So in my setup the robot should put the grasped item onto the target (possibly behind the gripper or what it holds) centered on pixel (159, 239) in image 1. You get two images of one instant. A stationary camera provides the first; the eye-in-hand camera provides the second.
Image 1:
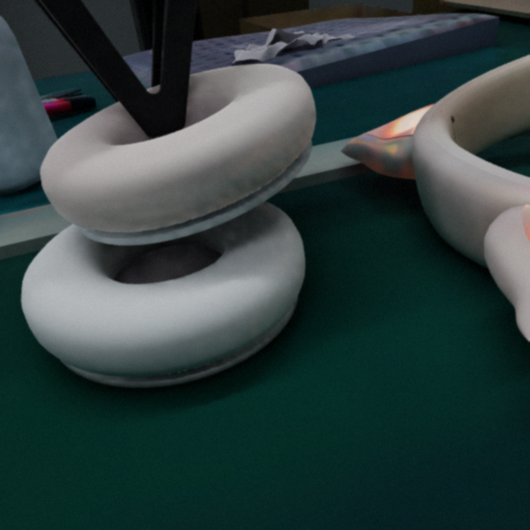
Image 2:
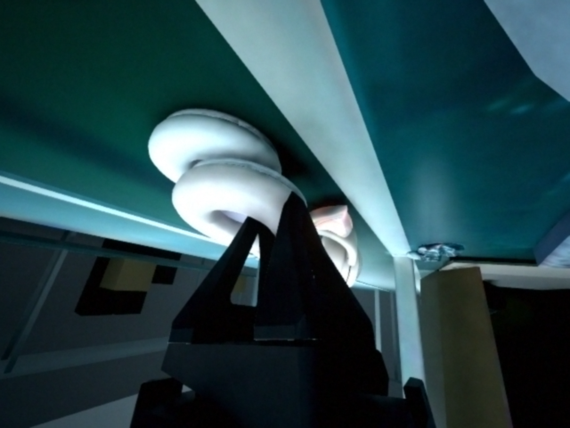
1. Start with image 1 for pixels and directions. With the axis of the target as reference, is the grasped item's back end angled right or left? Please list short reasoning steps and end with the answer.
Leading end at [193, 175]
20 mm back along its center line: [173, 124]
If it were straight, that would be at [183, 121]
The difference has a component of 10.5 px left
At about 2.93 px/mm, that's 10.5 / 2.93 = 3.6 mm
Its back end leans asin(3.6 / 20) = 10° that way, so its leading end points right
So: left

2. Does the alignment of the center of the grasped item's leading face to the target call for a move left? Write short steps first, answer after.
Leading end at [193, 175], target at [159, 239]
Gap along the axis ≈ 11.1 mm
Pushed straight on, it lands at [199, 203]
Its miss has a component of 46.2 px right
Scale that way ≈ 2.84 px/mm
Offset = 46.2 / 2.84 = 16.3 mm
So: yes

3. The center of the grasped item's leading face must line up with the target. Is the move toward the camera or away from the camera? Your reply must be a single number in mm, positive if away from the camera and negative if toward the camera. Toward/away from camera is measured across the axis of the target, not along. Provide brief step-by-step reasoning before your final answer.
Image 1: leading end at [193, 175], target at [159, 239]
Image 2: leading end at [249, 199], target at [215, 180]
Let g be the gap along the axis, d the offset away from image 1's camera, and s the offset to the right in image 1
s ≈ 16.3 mm
In image 1 it looks 19.7 mm out along the axis: 0.89 g + 0.46 d - 0.02 s = 19.7
In image 2 it looks 6.9 mm out along the axis: 0.91 g - 0.33 d + 0.26 s = 6.9
Solving: g = 11.0 mm, d = 22.3 mm
So: -22.3

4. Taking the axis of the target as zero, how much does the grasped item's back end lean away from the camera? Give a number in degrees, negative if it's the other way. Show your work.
Leading end at [193, 175]
20 mm back along its center line: [173, 124]
If it were straight, that would be at [183, 121]
The difference has a component of 0.0 px away from the camera
At about 0.82 px/mm, that's 0.0 / 0.82 = 0.0 mm
Its back end leans asin(0.0 / 20) = 0° that way
So: 0
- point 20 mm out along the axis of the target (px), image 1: [145, 184]
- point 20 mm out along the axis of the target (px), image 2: [209, 204]
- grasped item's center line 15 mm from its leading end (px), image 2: [243, 217]
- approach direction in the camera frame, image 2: [0.11, -0.94, 0.33]
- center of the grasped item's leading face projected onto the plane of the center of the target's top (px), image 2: [251, 186]
